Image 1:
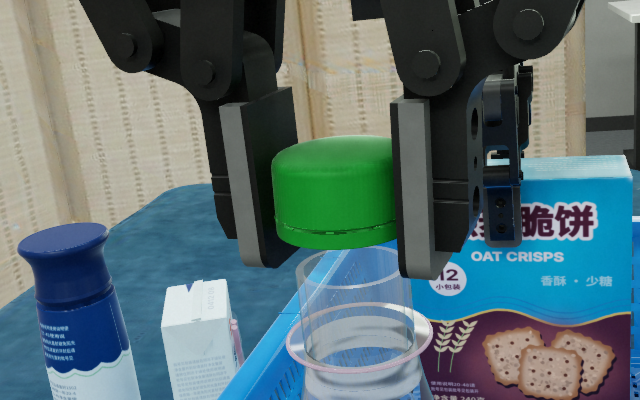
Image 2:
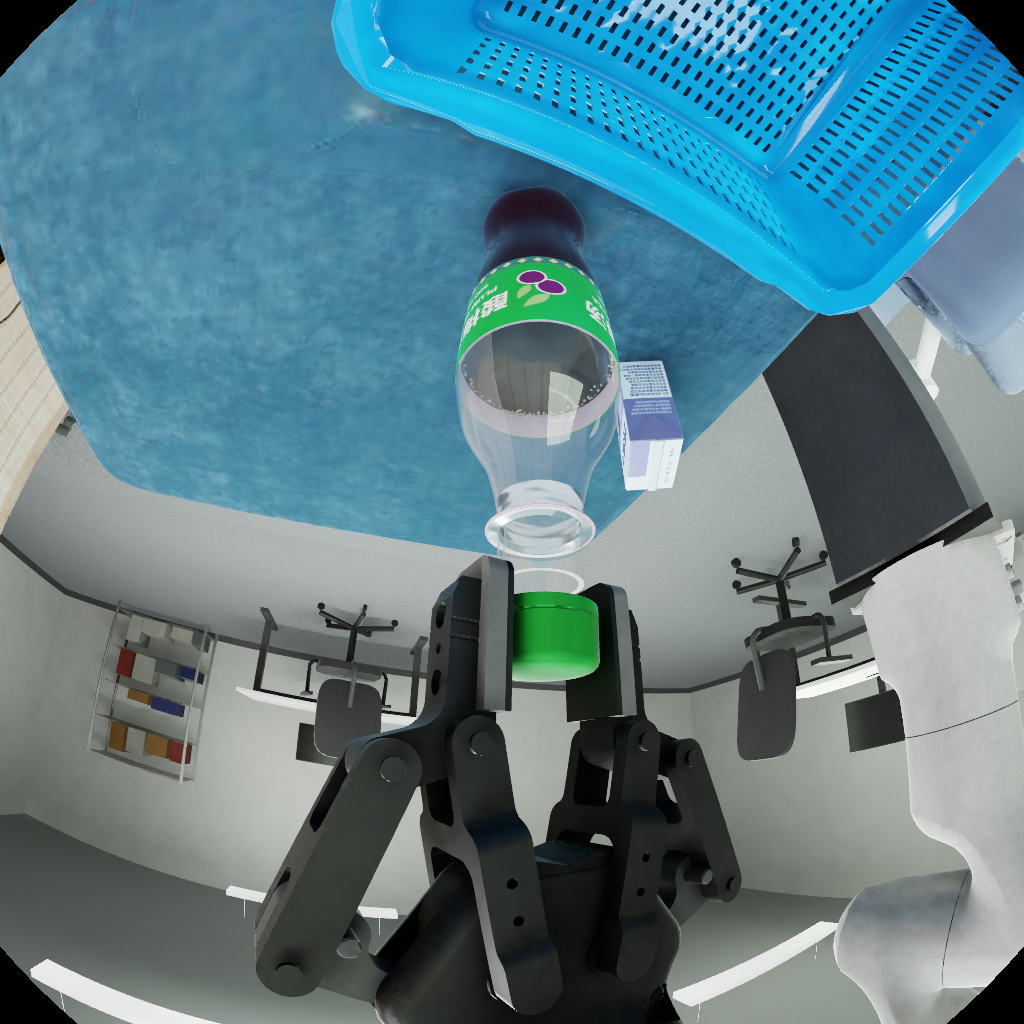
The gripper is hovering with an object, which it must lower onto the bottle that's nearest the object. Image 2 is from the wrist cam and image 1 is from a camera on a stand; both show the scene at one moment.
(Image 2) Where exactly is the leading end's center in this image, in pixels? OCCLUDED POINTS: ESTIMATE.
(541,611)

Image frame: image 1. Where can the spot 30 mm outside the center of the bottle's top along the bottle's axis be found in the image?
(337,131)

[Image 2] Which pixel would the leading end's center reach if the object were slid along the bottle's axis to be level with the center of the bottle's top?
(541,582)

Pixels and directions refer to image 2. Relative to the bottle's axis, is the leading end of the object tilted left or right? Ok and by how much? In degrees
left, 1 degree

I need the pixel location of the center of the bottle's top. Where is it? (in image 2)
(540,585)

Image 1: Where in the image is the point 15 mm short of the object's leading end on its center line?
(340,158)

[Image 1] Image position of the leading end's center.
(346,224)

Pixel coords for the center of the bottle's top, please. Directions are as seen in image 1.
(351,265)

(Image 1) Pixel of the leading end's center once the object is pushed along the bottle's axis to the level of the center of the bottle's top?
(350,261)

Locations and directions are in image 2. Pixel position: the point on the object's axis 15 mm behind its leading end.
(541,665)

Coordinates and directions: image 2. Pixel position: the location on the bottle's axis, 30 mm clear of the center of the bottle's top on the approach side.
(539,691)

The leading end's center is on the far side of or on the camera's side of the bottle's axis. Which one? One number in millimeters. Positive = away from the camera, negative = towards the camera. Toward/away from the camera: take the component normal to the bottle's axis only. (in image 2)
-2.8

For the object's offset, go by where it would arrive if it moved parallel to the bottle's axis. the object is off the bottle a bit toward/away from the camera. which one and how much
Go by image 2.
toward, 2.8 mm

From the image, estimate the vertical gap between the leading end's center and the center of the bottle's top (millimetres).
8.5 mm

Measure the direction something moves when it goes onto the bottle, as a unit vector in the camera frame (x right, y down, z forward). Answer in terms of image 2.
[0.02, -0.86, 0.51]

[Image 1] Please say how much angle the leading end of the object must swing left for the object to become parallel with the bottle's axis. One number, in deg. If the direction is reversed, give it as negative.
-1

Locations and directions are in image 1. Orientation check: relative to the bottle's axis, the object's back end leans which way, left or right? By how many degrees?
right, 1 degree
